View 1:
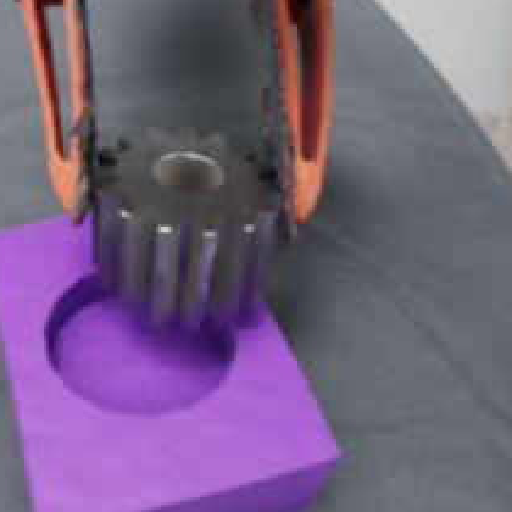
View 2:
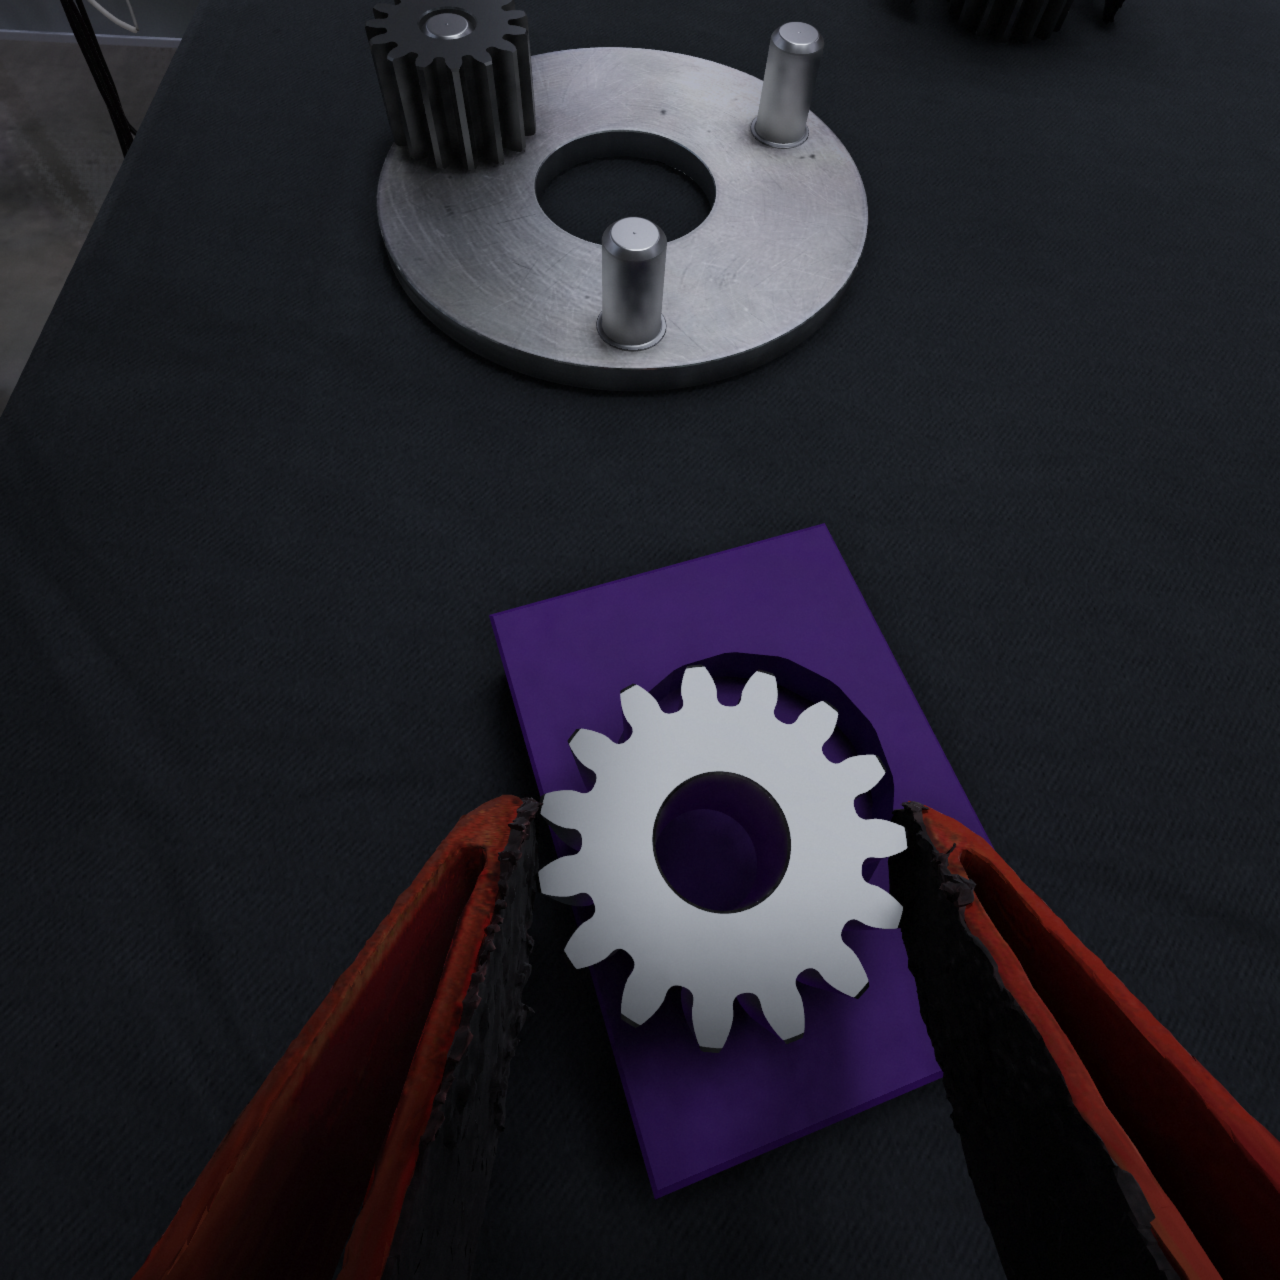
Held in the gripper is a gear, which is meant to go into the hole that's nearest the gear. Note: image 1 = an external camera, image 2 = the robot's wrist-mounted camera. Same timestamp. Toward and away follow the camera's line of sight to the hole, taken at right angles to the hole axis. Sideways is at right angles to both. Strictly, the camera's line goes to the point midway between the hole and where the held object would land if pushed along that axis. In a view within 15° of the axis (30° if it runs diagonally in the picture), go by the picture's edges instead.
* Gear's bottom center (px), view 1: [179, 266]
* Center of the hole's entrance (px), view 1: [140, 331]
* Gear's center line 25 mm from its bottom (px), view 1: [187, 174]
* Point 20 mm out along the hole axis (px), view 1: [142, 268]
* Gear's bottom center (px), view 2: [704, 862]
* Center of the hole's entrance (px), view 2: [753, 781]
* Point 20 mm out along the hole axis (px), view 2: [778, 744]
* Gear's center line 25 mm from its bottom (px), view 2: [721, 840]
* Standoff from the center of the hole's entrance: 7.6 mm
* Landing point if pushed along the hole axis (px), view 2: [698, 869]
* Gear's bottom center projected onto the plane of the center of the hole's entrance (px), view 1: [178, 289]

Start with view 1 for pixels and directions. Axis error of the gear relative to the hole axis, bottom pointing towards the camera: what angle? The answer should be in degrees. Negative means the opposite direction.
3.6

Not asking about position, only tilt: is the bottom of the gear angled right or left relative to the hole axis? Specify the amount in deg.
Left, 2.4 degrees

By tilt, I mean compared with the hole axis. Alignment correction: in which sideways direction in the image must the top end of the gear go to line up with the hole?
Left

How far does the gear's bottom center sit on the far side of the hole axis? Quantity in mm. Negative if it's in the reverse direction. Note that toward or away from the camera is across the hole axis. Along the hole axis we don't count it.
14.4

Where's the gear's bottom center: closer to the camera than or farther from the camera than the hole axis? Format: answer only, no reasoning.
Farther

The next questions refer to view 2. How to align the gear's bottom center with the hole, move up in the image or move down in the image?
Up

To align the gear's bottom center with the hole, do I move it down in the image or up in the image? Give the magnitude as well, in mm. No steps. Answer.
Up, 13.8 mm
